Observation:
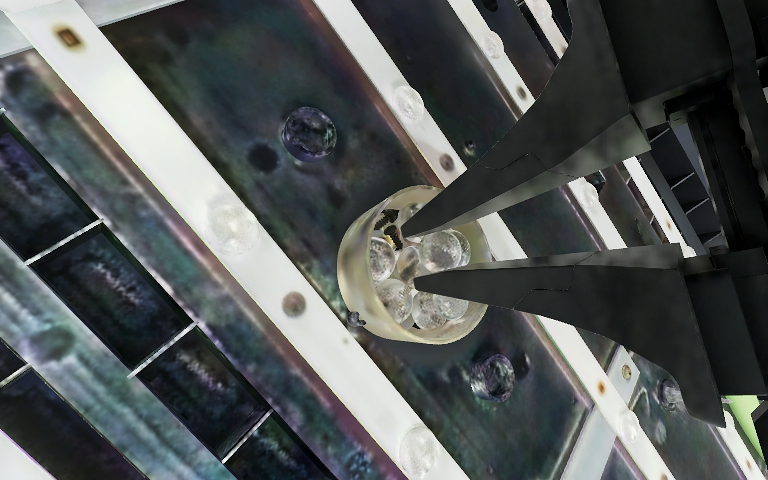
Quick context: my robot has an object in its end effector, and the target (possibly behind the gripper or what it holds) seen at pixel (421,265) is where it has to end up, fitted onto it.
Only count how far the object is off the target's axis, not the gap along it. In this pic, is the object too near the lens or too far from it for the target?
Too far

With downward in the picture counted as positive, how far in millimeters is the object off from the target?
-3 mm

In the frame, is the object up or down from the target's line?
It's up from the line in the frame.

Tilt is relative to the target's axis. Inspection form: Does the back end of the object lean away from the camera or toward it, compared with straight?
The back end leans 17° toward the camera.

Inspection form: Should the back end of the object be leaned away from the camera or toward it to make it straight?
The back end should be leaned 17° away from the camera.
